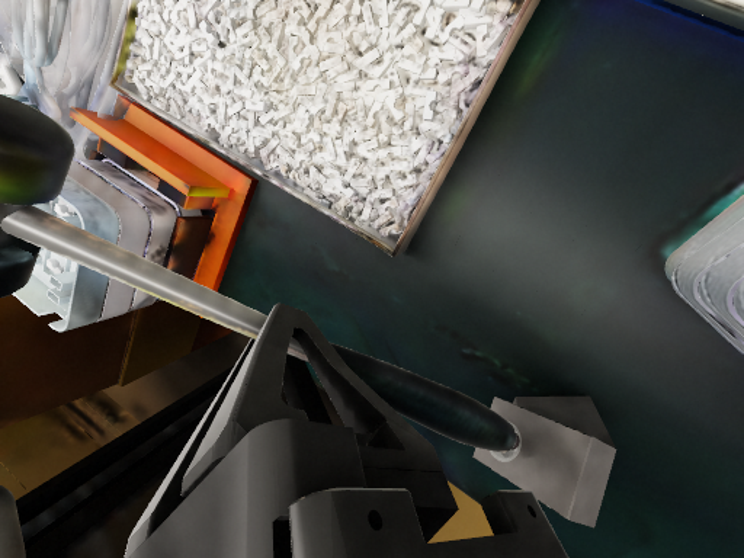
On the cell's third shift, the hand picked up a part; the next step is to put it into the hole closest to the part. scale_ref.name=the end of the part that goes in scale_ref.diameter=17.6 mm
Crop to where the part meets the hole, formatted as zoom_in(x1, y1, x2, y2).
zoom_in(430, 380, 580, 530)
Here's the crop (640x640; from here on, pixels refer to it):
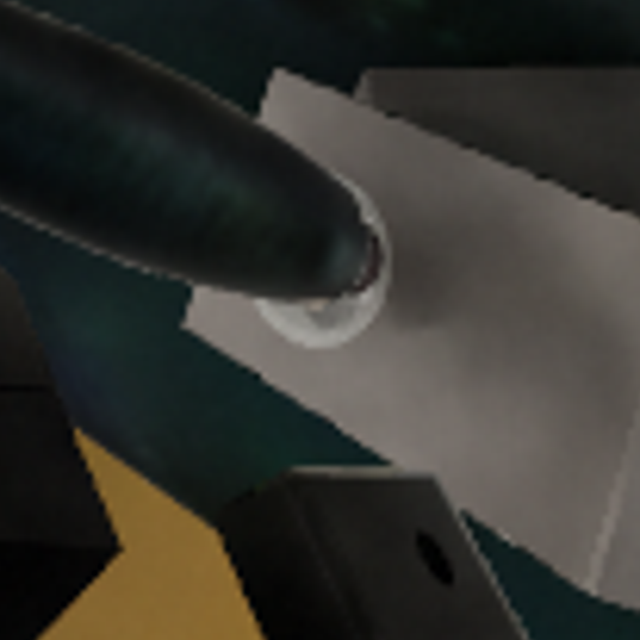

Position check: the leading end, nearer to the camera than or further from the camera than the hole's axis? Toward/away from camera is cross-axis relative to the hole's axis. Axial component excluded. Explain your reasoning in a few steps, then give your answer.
Leading end at (354, 258), hole at (314, 255)
Gap along the axis ≈ 10.6 mm
Pushed straight in, it lands at (397, 277)
Its miss has a component of 87.4 px nearer to the camera
Scale that way ≈ 6.45 px/mm
Offset = 87.4 / 6.45 = 13.6 mm
Answer: Nearer

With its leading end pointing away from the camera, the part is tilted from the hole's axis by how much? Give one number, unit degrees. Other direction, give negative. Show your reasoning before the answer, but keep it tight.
If it were straight, the part would be seen about 34° from end-on
It's seen about 35° from end-on
Its back end leans 35 - 34 = 1° further from the camera, so its leading end points nearer to the camera
Answer: -1

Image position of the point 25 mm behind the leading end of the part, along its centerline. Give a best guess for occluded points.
(241, 207)

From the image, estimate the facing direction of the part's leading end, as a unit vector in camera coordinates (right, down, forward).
[0.77, 0.47, 0.43]

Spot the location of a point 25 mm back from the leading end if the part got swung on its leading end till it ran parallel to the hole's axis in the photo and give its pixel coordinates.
(243, 209)
